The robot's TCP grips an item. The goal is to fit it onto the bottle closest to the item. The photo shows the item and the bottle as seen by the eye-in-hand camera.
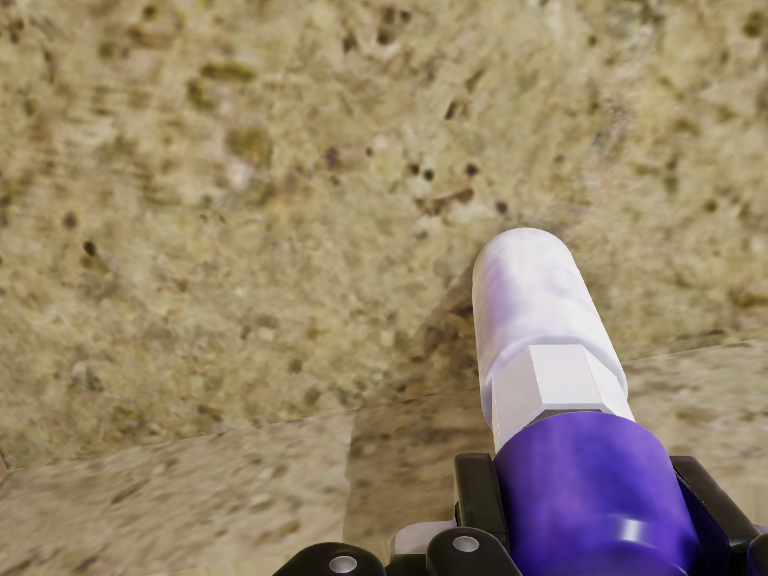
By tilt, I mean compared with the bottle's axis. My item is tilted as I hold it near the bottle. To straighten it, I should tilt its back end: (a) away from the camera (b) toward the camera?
b
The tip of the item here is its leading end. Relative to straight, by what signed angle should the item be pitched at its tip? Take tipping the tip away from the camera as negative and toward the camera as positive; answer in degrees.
-10.3°
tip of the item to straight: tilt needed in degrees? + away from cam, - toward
+10.3°
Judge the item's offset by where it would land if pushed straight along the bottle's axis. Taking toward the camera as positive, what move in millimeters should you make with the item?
-1.8 mm
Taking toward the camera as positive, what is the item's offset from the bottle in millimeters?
1.8 mm
